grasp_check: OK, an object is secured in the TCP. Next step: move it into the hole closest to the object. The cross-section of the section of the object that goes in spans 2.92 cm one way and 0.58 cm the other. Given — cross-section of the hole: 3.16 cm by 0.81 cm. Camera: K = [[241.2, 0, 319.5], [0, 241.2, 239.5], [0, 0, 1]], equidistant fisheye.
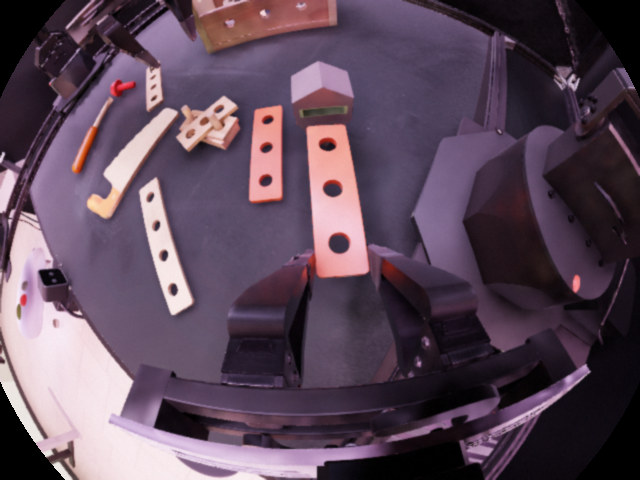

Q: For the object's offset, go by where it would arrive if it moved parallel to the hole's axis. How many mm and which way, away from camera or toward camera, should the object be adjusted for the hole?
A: 4.1 mm toward the camera.
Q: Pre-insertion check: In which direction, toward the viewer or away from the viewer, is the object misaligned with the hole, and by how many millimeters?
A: Away from the viewer, 4.1 mm
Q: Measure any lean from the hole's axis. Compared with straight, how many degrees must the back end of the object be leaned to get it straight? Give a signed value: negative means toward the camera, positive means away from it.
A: +4°
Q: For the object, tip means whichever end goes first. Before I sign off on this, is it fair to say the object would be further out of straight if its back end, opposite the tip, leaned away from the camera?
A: No
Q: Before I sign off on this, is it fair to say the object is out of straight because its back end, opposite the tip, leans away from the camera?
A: No
